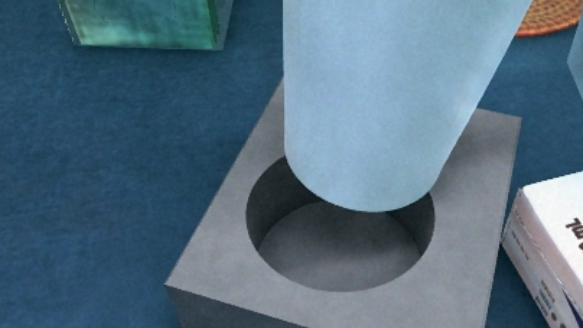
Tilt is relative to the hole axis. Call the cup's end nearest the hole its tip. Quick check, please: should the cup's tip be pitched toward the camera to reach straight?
Yes

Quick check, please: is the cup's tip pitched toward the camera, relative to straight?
No

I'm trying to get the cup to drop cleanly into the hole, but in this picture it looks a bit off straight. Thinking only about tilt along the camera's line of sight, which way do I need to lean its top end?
Away from the camera

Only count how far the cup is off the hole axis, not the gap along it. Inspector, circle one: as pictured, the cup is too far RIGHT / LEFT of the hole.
Right

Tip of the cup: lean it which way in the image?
Right

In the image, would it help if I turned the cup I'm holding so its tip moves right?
Yes

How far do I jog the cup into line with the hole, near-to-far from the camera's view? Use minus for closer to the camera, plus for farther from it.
-30.3 mm

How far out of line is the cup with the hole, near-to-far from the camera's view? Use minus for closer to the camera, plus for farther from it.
+30.3 mm
